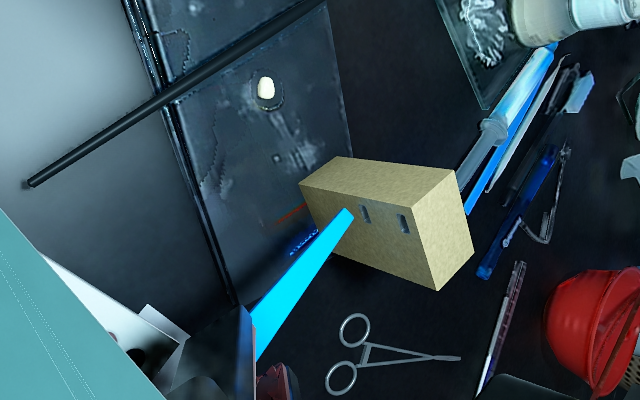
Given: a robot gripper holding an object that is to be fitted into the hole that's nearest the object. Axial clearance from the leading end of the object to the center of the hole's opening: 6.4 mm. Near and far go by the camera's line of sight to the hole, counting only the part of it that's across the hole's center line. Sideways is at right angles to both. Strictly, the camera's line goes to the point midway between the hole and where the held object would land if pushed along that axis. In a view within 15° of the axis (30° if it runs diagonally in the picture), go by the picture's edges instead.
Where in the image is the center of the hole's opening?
[365, 214]
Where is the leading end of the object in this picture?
[348, 212]
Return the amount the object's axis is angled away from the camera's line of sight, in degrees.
44.4°
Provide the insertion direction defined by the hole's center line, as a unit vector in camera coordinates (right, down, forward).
[0.71, -0.53, 0.47]
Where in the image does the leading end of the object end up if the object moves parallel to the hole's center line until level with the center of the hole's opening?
[359, 203]
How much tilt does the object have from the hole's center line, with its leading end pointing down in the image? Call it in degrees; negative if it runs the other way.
-9.5
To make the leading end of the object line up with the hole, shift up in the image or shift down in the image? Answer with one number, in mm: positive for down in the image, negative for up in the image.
4.6
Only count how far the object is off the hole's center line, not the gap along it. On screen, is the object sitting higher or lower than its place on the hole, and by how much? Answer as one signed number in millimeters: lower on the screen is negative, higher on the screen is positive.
+4.6 mm
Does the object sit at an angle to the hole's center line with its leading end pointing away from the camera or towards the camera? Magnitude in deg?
away, 16.6°
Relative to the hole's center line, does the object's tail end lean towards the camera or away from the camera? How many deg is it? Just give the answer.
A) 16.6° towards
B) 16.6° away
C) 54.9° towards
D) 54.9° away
A
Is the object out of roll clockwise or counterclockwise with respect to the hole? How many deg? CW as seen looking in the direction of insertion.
counterclockwise, 17.3°
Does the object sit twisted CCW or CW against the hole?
It sits twisted 17.3° CCW.
